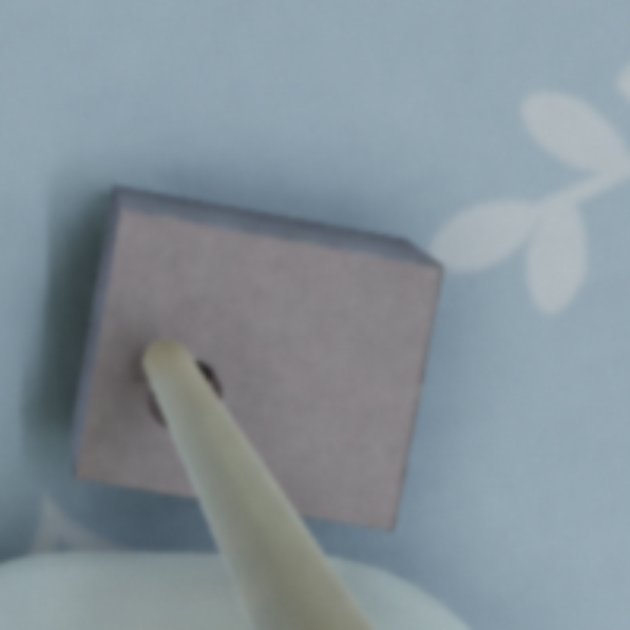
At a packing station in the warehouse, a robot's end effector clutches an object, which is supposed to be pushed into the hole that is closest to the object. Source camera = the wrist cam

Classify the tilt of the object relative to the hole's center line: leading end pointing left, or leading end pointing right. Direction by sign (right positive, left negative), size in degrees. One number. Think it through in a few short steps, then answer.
Leading end at (166, 361)
50 mm back along its center line: (210, 444)
If it were straight, that would be at (191, 443)
The difference has a component of 19.5 px right
At about 13.56 px/mm, that's 19.5 / 13.56 = 1.4 mm
Its rear end leans asin(1.4 / 50) = 2° that way, so its leading end points left
=> -2
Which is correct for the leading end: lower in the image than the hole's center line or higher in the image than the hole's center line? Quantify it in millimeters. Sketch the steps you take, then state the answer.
Leading end at (166, 361), hole at (184, 395)
Gap along the axis ≈ 2.4 mm
Pushed straight in, it lands at (165, 358)
Its miss has a component of 37.8 px up in the image
Scale that way ≈ 10.85 px/mm
Offset = 37.8 / 10.85 = 3.5 mm
=> Higher, 3.5 mm
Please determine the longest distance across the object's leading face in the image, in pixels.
47 px
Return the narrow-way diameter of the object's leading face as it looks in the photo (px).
46 px
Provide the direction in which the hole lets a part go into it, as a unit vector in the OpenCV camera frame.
[-0.15, -0.17, 0.97]
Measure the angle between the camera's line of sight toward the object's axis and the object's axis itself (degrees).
8°
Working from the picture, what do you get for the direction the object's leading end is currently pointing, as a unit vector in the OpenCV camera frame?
[-0.18, -0.17, 0.97]
